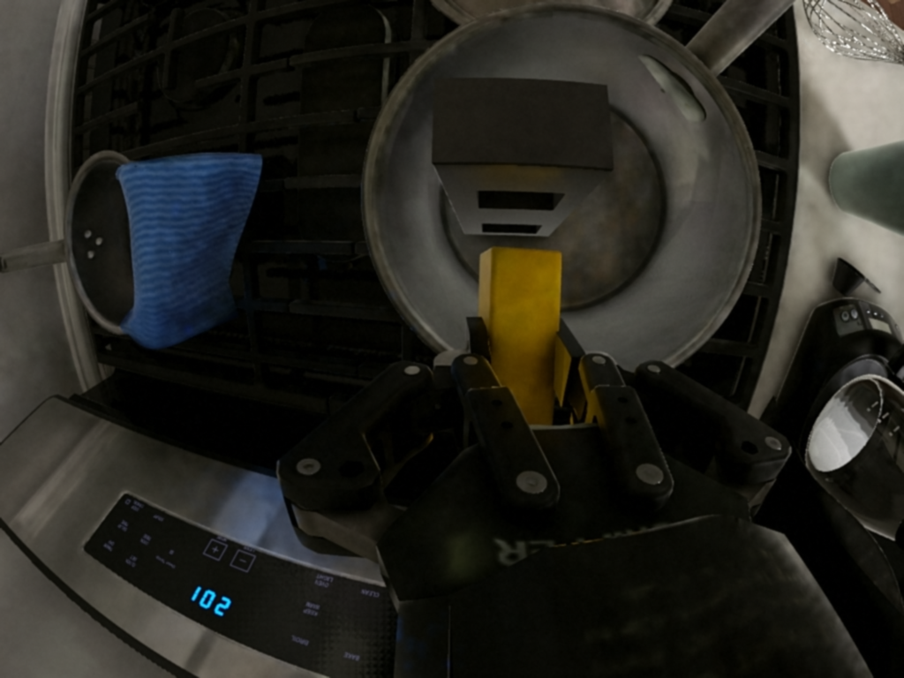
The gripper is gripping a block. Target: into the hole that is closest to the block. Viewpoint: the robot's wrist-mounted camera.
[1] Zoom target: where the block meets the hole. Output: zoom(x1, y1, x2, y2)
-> zoom(390, 110, 720, 440)
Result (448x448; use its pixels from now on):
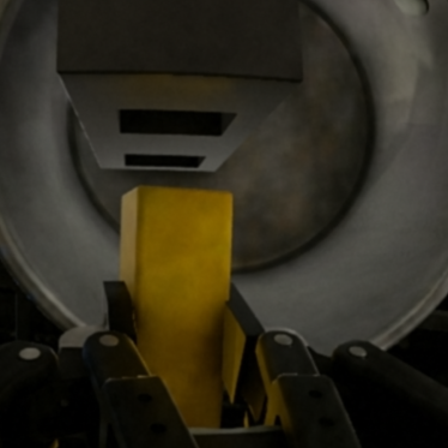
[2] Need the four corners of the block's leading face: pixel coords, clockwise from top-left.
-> [121, 194], [137, 184], [233, 191], [204, 200]
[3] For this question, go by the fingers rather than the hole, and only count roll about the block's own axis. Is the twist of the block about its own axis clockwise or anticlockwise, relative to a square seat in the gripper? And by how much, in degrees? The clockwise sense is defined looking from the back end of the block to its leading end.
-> 4 deg clockwise
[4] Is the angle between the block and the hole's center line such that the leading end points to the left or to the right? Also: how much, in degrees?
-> 1 deg right
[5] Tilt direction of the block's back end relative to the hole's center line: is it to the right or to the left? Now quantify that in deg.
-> 1 deg left
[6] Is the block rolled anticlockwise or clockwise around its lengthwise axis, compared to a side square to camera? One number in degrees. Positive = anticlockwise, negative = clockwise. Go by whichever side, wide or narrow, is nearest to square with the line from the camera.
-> -15
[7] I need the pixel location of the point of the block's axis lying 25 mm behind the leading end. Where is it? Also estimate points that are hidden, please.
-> [171, 275]
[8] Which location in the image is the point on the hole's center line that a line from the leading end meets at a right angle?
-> [173, 190]
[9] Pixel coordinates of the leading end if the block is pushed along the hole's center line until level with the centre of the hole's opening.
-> [174, 129]
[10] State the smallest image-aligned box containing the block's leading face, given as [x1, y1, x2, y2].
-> [121, 184, 233, 200]
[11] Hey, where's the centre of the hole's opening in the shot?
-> [173, 123]
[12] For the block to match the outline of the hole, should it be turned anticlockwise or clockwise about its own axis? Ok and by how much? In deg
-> 11 deg anticlockwise
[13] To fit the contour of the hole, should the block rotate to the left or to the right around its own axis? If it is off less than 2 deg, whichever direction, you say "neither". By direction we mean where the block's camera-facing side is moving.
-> Left
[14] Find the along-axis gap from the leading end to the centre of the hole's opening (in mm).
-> 20
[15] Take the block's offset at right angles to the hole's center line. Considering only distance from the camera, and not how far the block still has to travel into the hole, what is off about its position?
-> It is too far from the camera
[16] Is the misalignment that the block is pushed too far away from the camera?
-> Yes
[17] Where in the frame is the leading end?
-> [174, 192]
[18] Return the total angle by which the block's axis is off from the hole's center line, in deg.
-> 1
